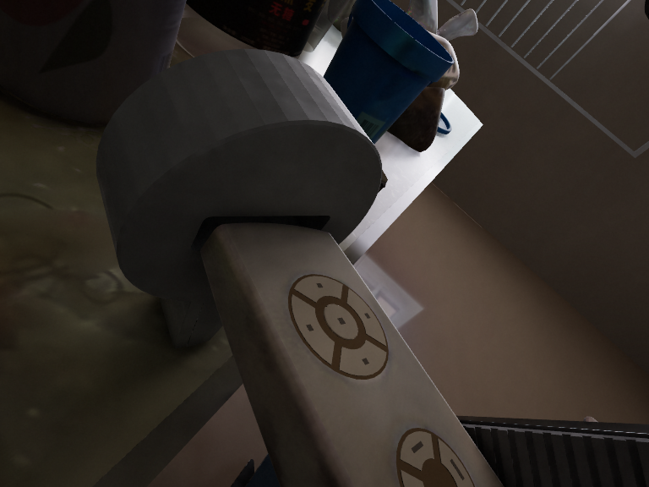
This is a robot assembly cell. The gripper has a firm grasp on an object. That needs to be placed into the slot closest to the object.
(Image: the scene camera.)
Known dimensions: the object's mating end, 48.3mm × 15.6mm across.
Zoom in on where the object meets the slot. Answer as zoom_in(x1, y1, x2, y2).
zoom_in(20, 107, 400, 487)
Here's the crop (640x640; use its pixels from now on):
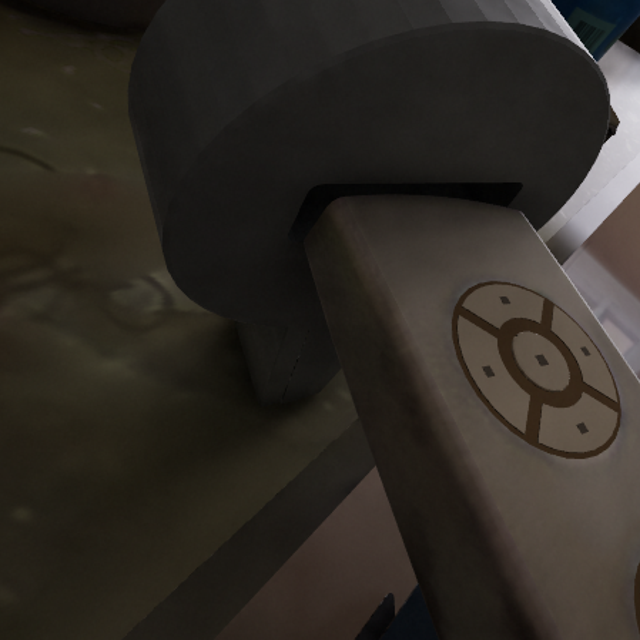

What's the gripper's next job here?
Roll the object 7 degrees counterclockwise, as seen from its tail end. Then push it straight in.

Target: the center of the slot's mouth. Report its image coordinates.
(417, 209)

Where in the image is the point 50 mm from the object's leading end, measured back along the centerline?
(543, 452)

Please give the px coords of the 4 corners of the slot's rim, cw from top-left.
(311, 184), (526, 182), (490, 227), (284, 242)

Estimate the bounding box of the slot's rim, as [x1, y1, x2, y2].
[284, 182, 526, 242]

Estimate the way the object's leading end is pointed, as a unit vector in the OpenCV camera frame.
[-0.46, -0.77, 0.45]

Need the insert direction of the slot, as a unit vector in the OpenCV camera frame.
[-0.44, -0.79, 0.42]

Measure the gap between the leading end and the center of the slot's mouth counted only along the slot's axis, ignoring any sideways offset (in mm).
2.1 mm

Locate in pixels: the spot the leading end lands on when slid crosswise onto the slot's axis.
(421, 218)

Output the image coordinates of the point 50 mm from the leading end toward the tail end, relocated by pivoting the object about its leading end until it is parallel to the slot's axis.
(537, 456)

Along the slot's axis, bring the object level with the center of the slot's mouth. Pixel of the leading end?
(417, 208)
